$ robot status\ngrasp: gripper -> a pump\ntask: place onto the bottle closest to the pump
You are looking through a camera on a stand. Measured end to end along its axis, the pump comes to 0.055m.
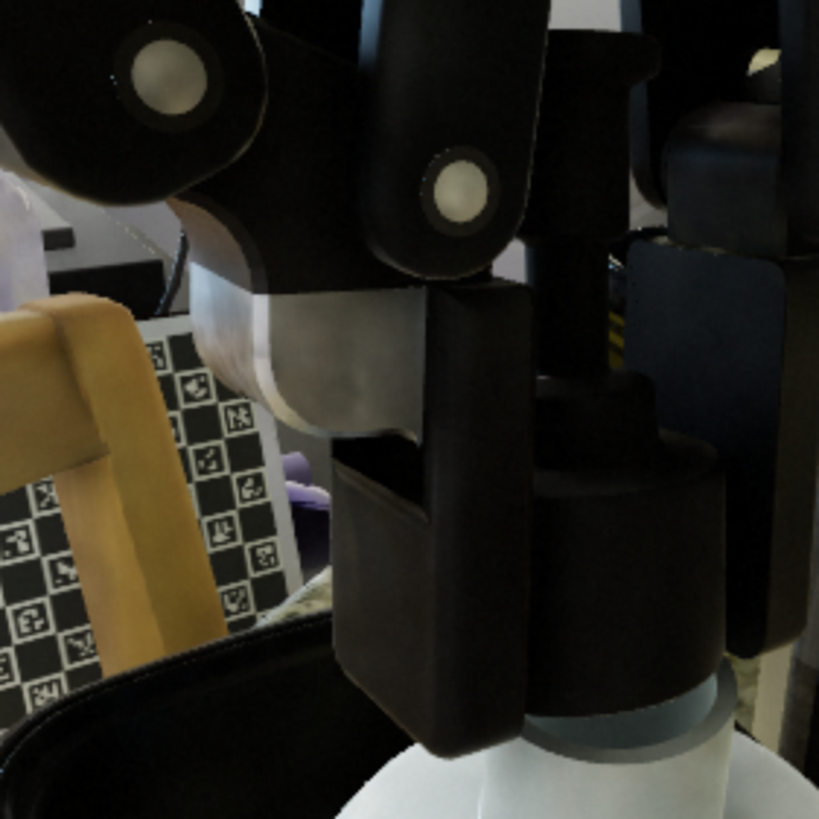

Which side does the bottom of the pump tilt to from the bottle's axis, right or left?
right
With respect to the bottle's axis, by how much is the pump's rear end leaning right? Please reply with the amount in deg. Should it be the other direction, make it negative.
-4
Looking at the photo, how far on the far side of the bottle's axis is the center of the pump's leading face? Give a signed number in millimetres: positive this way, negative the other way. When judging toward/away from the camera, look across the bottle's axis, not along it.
-0.4
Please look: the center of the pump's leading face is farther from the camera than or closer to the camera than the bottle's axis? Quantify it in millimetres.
closer, 0.4 mm
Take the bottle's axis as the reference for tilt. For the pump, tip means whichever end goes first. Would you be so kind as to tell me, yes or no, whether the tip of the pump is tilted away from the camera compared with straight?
No
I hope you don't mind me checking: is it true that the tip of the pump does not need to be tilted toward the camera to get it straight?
Yes
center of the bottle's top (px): [611, 676]
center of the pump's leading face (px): [575, 650]
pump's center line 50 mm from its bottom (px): [567, 99]
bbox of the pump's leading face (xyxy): [425, 595, 723, 721]
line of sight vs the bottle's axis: 54°
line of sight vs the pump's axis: 66°
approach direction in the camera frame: [-0.06, 0.92, 0.39]
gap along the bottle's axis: 3.0 mm
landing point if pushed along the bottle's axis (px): [574, 677]
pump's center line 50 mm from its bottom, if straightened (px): [603, 108]
